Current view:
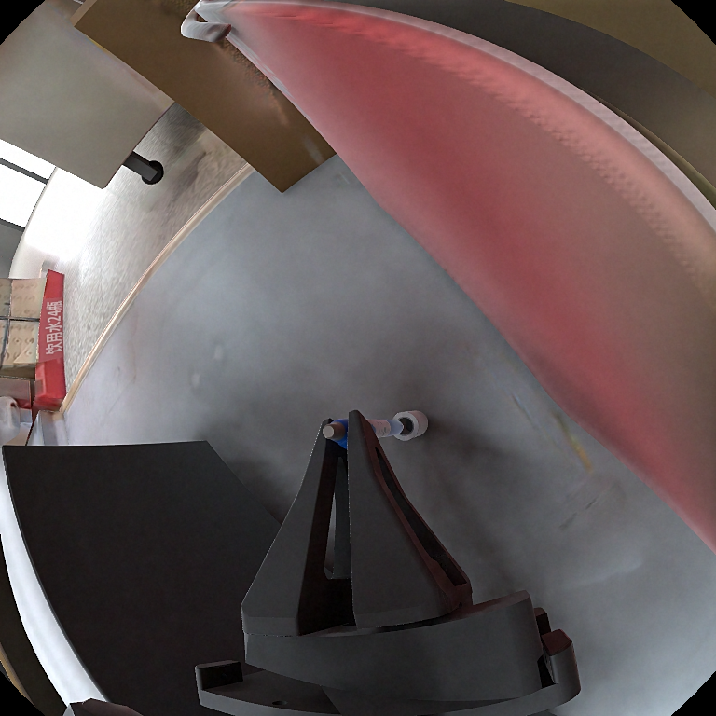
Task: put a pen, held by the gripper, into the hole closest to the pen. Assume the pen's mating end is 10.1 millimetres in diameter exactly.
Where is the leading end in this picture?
[400, 426]
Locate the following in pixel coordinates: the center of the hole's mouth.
[404, 426]
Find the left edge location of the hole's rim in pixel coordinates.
[395, 426]
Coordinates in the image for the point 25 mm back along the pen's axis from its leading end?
[394, 427]
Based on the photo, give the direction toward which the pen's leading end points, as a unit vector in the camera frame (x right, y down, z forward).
[0.30, 0.19, 0.94]
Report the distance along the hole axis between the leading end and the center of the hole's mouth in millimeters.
Can't tell exactly from nearly end-on: probably 0 to 25 mm. A side view would help.
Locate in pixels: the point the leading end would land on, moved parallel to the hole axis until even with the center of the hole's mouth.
[401, 426]
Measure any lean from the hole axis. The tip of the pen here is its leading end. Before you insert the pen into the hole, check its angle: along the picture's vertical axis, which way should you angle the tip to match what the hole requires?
Up
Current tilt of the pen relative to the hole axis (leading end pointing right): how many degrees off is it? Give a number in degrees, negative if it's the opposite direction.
-5
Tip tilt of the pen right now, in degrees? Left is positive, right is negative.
+5°
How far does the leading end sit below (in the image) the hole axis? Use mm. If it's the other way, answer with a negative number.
0
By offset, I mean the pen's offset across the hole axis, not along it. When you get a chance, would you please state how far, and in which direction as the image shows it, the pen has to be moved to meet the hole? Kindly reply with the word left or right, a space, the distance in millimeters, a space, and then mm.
right 2 mm
